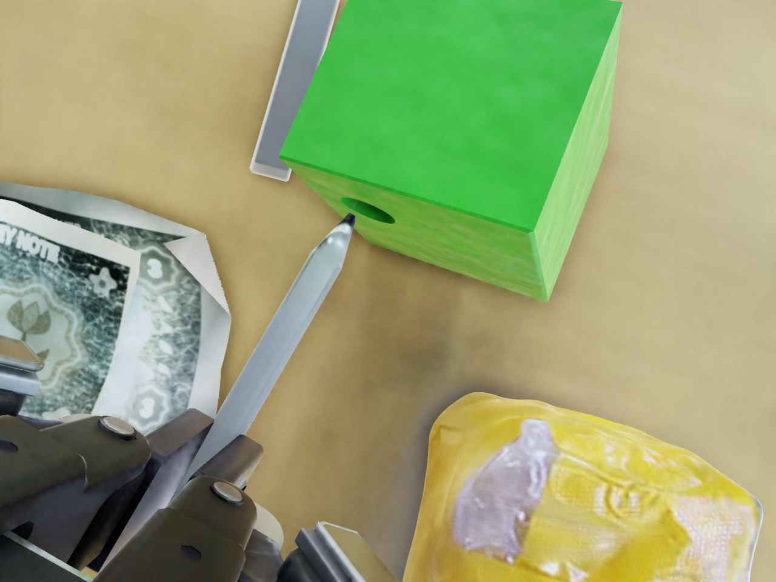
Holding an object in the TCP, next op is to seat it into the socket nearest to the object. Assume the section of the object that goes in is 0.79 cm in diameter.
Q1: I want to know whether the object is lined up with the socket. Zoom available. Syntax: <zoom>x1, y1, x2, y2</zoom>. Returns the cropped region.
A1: <zoom>230, 110, 460, 340</zoom>
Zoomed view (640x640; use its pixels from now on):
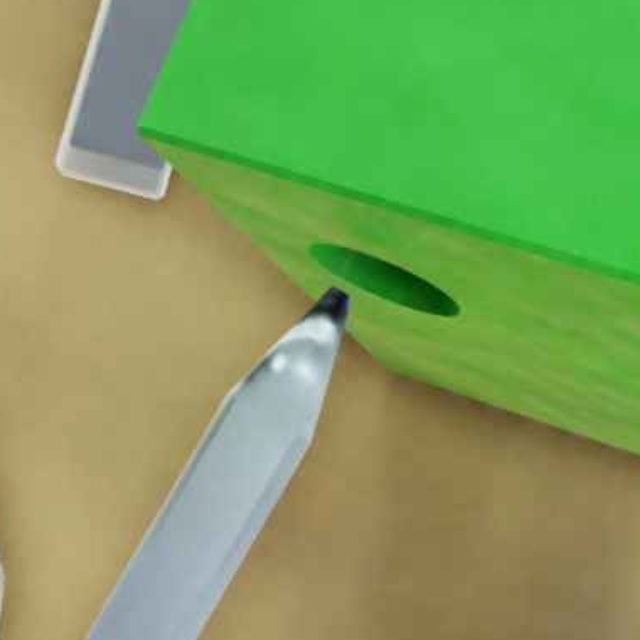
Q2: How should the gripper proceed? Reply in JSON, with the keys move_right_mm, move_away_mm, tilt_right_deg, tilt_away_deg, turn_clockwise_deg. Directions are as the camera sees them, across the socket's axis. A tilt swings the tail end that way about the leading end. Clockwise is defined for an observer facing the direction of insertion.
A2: {"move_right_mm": 2.8, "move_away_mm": 2.3, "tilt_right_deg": 7, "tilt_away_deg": -5, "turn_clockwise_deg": 0}
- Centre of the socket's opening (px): (383, 280)
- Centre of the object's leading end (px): (341, 292)
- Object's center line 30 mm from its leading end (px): (158, 612)
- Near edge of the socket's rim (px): (392, 263)
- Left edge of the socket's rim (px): (306, 247)
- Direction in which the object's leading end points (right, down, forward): [0.49, -0.87, 0.03]
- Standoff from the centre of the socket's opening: 2.8 mm
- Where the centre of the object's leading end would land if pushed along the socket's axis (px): (355, 261)
